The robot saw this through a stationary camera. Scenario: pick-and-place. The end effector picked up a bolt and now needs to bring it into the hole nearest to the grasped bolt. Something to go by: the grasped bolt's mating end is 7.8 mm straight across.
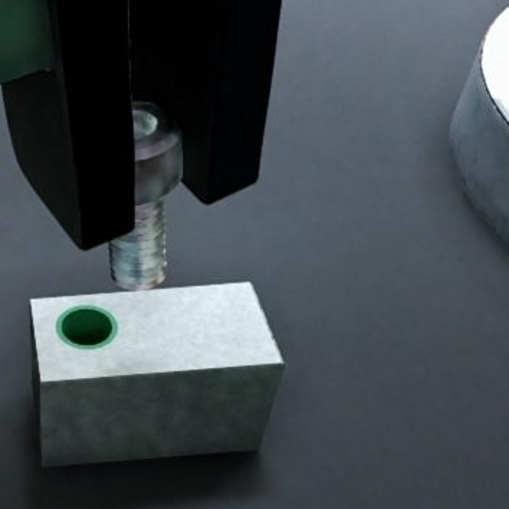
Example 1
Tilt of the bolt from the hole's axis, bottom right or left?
right

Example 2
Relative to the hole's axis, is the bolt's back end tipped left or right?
left

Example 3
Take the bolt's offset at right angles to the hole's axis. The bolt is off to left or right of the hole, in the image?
Right

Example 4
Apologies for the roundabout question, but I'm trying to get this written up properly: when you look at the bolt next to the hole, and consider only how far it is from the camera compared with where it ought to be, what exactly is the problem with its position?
It's too close to the camera

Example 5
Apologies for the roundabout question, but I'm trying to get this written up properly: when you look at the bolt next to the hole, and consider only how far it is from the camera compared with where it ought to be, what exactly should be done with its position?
Move it farther from the camera

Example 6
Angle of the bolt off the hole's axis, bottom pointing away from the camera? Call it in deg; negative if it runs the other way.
-1
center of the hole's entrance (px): [86, 326]
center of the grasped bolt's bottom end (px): [138, 272]
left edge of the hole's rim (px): [60, 325]
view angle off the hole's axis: 44°
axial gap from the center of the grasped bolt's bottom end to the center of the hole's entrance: 1.8 cm
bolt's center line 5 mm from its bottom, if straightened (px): [141, 245]
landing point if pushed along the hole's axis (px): [130, 355]
